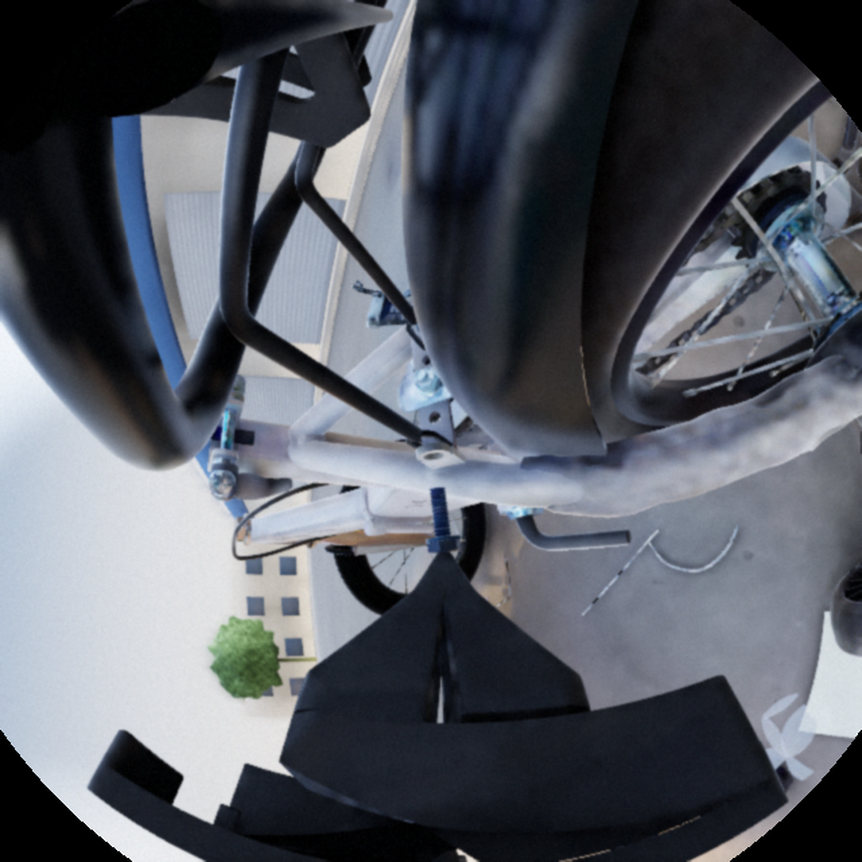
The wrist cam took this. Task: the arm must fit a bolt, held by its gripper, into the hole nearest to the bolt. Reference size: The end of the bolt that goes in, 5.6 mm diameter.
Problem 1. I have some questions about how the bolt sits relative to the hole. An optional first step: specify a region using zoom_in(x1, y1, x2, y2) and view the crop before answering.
zoom_in(330, 430, 480, 580)
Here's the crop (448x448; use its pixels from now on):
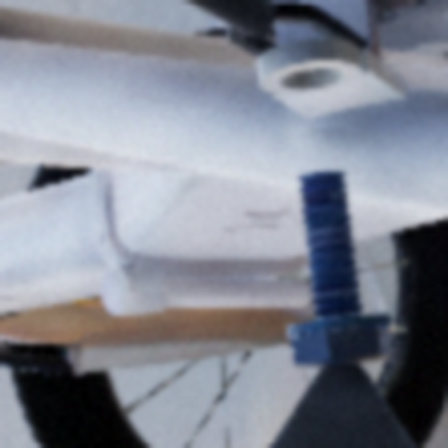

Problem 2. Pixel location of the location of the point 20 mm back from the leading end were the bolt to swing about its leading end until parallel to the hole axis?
(339, 346)

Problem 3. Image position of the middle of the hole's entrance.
(311, 79)

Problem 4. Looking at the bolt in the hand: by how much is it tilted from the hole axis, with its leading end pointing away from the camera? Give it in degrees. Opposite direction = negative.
-2

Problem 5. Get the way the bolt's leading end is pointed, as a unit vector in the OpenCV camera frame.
[-0.11, -0.92, 0.36]

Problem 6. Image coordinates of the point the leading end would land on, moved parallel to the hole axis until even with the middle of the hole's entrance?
(312, 88)

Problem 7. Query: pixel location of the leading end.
(321, 176)
